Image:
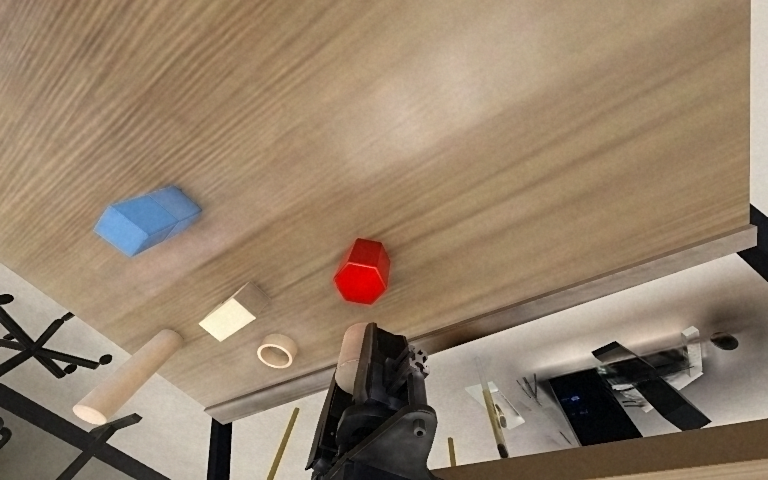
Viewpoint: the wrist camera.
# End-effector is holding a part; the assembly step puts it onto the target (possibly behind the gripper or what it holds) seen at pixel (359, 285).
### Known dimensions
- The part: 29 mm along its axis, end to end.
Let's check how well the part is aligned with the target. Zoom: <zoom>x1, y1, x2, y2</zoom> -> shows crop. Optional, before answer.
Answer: <zoom>320, 240, 450, 370</zoom>
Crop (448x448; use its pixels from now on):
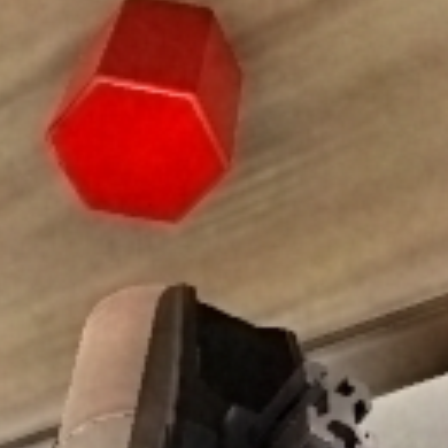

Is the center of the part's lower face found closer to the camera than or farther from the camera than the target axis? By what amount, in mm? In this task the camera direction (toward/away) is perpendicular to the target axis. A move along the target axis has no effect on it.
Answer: 13.2 mm farther

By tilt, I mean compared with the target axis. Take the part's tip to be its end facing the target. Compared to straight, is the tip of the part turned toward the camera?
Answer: No

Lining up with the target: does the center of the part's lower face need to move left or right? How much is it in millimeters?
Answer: 13.2 mm left

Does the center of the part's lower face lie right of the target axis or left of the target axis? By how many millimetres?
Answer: 13.2 mm right
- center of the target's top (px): (137, 155)
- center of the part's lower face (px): (158, 340)
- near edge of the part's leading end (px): (173, 283)
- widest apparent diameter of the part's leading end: 150 px
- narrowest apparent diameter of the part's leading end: 113 px
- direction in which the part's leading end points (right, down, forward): [0.03, -0.40, 0.92]
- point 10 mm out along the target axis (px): (128, 184)
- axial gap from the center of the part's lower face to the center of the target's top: 36.2 mm
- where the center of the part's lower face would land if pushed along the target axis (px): (183, 214)
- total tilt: 5°
